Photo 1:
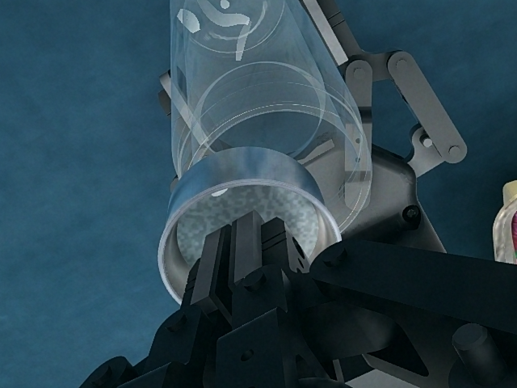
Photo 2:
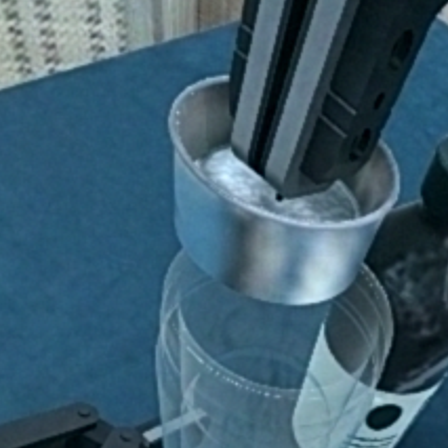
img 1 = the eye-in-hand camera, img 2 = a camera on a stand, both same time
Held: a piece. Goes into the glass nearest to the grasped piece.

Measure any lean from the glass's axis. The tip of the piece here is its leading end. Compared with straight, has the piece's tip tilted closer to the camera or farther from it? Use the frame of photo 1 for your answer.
Farther from the camera.
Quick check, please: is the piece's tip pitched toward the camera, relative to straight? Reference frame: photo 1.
No
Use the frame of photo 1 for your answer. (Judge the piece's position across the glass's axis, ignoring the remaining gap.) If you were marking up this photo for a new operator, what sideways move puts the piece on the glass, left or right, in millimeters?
Right, 11.8 mm
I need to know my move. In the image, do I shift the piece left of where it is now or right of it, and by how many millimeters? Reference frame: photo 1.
Right of it, 11.8 mm
